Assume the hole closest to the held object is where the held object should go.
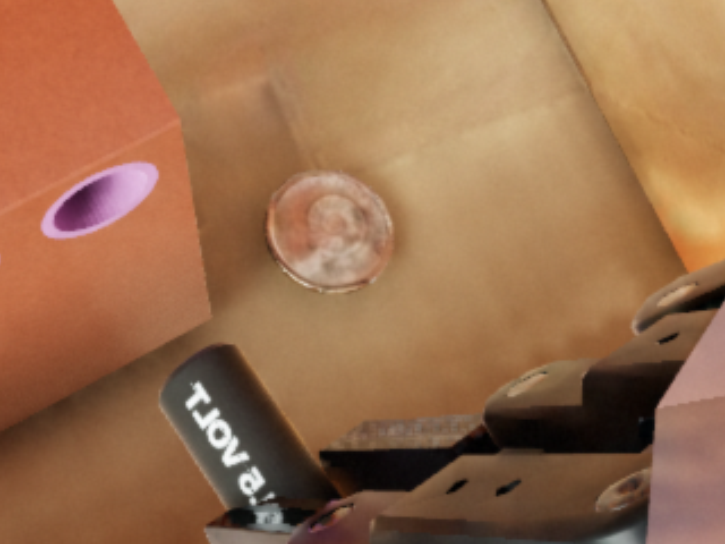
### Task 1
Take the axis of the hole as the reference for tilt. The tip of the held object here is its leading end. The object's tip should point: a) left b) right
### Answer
b
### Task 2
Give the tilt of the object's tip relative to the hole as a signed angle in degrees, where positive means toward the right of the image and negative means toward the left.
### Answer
-6°
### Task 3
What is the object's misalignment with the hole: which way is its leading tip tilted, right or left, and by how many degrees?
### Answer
Left, 6 degrees
